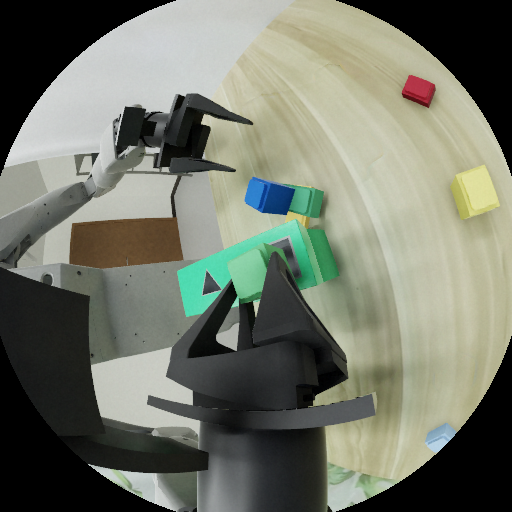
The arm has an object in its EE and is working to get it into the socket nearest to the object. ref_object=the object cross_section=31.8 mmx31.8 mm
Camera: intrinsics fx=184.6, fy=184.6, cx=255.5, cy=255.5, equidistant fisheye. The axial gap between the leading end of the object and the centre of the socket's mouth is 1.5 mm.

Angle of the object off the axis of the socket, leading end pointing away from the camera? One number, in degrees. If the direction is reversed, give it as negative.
0

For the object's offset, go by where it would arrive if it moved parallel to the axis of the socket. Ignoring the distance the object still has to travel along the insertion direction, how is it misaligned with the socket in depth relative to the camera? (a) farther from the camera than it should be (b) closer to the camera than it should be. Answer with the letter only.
a

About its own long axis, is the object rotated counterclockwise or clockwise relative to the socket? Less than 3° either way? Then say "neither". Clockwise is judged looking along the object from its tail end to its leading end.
Counterclockwise

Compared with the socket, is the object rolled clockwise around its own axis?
No

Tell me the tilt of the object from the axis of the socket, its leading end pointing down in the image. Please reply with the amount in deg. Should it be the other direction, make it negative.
0

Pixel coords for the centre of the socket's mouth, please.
(276, 262)

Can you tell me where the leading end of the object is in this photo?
(273, 274)

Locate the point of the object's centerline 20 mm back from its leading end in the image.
(263, 274)

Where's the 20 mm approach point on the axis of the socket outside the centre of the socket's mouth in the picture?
(266, 261)

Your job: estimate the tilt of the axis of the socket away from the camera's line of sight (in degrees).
22

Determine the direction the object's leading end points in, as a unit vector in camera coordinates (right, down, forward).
[0.46, 0.08, 0.88]

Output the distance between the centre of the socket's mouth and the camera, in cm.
15.7 cm

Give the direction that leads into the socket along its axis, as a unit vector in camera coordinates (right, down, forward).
[0.47, 0.08, 0.88]

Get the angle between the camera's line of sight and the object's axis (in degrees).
22

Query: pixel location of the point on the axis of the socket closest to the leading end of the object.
(275, 262)
